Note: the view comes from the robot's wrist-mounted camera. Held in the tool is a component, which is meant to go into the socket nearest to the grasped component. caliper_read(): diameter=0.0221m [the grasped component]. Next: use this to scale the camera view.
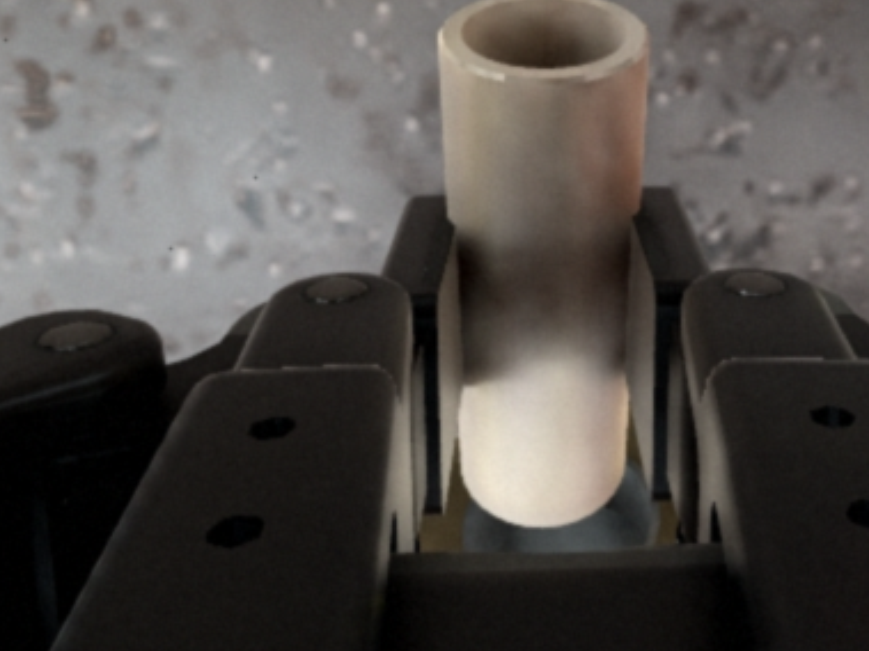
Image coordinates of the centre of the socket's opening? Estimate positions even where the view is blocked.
[560, 518]
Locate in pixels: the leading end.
[543, 460]
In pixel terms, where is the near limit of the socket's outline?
[576, 599]
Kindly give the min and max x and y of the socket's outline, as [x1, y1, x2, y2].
[471, 446, 650, 601]
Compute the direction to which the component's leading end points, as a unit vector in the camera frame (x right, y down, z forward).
[-0.03, 0.87, 0.49]
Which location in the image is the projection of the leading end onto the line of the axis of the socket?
[549, 458]
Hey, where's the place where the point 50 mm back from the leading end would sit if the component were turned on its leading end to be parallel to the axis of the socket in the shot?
[483, 151]
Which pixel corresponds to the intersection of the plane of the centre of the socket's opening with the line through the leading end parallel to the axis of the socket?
[554, 519]
